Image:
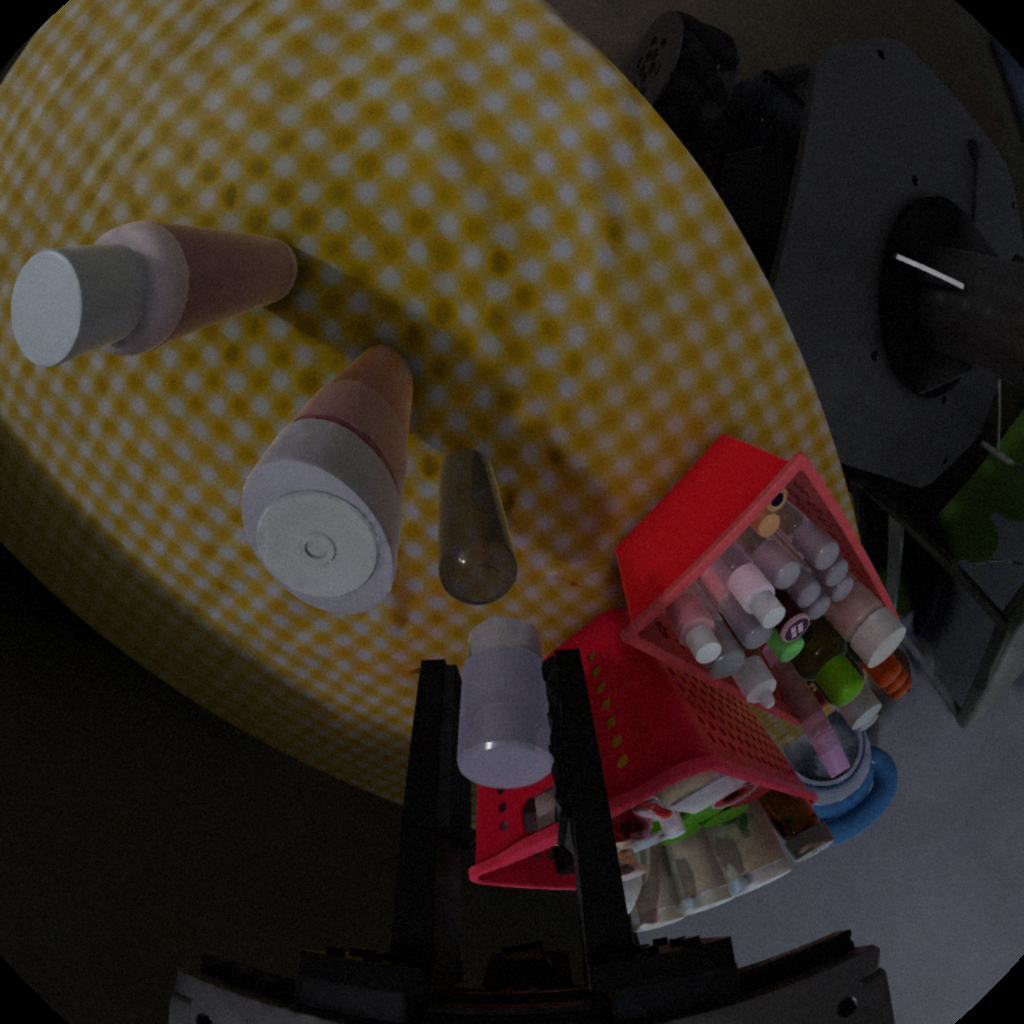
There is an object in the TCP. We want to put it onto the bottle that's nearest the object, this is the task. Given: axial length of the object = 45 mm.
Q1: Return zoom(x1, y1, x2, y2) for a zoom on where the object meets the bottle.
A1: zoom(330, 500, 680, 850)
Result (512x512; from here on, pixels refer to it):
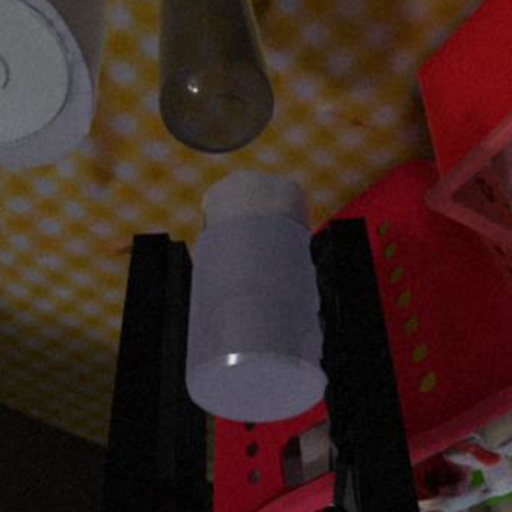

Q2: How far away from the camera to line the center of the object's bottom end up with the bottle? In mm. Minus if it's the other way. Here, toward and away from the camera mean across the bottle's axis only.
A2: 1.7

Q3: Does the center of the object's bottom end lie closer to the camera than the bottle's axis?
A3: yes

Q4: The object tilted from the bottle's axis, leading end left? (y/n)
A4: no

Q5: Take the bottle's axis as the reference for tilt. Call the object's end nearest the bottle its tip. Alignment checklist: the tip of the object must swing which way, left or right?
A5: left
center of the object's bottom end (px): [256, 210]
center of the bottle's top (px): [219, 125]
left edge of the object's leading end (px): [202, 213]
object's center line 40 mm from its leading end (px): [256, 370]
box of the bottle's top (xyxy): [184, 97, 255, 152]
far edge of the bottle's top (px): [224, 152]
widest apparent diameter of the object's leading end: 108 px
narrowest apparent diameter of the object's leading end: 74 px
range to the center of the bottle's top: 17.2 cm
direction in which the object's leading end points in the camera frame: [-0.01, -0.49, 0.87]
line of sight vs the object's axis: 46 degrees
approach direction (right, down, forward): [-0.14, -0.50, 0.85]

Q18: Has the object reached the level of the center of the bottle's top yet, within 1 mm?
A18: no
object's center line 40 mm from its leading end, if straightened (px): [285, 370]
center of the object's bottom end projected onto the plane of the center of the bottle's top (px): [239, 117]
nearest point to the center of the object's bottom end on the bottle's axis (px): [232, 219]
